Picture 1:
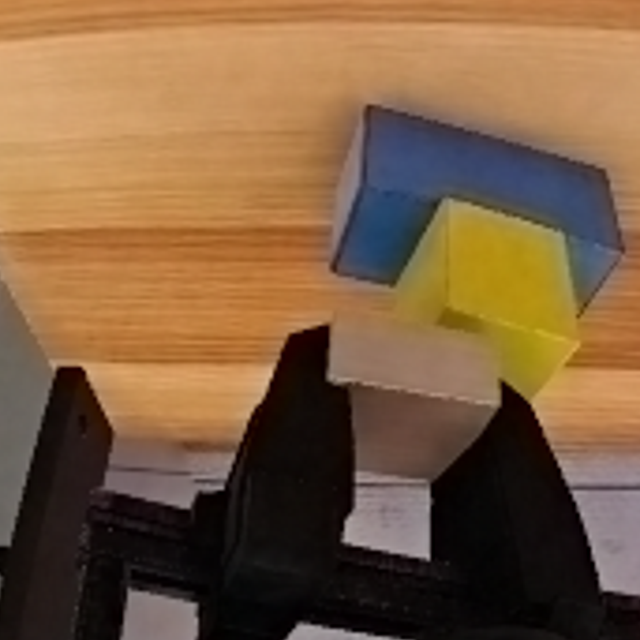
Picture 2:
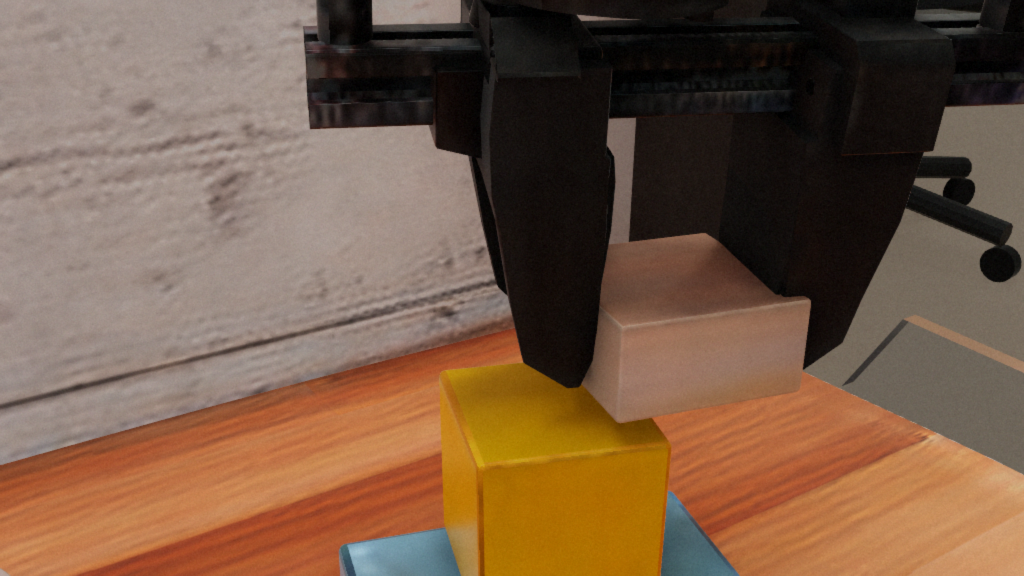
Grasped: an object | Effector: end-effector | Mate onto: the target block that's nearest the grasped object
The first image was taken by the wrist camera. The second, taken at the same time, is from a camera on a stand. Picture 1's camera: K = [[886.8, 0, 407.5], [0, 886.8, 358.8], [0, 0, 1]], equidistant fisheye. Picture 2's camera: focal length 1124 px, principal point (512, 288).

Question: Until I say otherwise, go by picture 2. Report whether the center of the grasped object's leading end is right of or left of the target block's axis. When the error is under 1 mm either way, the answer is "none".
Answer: right
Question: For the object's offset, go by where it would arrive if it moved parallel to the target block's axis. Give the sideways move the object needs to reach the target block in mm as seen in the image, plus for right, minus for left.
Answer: -16.6 mm
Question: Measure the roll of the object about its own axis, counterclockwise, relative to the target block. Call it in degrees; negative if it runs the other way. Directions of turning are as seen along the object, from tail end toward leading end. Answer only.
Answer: 7
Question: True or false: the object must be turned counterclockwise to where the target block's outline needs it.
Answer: False
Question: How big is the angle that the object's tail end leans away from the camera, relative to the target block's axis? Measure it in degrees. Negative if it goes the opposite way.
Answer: 1
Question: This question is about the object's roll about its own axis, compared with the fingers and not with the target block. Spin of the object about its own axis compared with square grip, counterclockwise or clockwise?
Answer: counterclockwise
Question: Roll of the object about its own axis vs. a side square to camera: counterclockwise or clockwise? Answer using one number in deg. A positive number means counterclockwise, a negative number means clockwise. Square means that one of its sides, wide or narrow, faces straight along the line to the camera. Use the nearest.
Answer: 29
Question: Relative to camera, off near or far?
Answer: Far
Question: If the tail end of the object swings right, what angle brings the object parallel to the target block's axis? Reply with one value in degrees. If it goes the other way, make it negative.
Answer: 0
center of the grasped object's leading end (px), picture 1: (397, 369)
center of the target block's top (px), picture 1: (484, 369)
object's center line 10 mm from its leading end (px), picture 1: (395, 414)
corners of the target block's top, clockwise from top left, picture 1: (446, 307), (584, 343), (515, 422), (389, 394)
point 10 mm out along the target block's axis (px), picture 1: (485, 412)
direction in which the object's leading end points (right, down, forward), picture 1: [0.02, -0.81, 0.58]
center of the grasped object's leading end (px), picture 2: (662, 364)
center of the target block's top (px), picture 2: (548, 403)
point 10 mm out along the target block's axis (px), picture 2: (550, 343)
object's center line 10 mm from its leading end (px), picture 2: (666, 303)
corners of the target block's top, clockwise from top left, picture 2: (437, 368), (608, 351), (674, 443), (476, 467)
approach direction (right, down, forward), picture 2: [-0.01, 0.92, 0.39]
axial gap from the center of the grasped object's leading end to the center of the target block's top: 4.5 mm
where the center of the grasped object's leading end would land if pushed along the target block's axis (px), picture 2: (660, 390)
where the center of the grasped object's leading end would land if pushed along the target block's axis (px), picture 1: (398, 349)
